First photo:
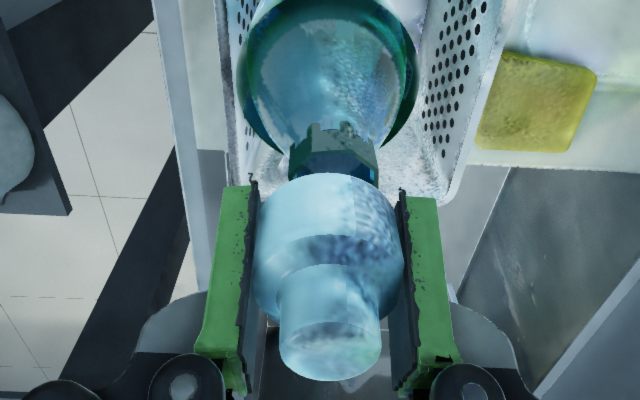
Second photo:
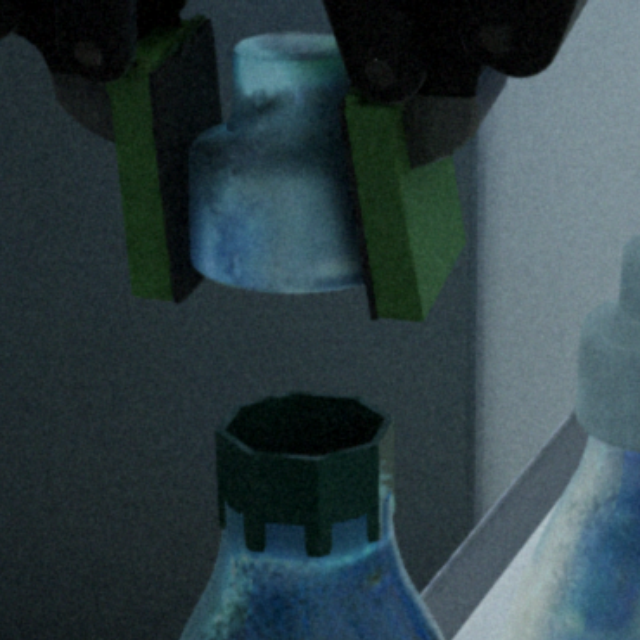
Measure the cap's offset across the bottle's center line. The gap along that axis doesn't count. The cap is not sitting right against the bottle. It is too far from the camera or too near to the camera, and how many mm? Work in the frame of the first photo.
Too near to the camera, by 7.0 mm.

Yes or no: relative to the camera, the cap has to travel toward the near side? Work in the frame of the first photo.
No

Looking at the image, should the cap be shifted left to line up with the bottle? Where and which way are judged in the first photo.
No
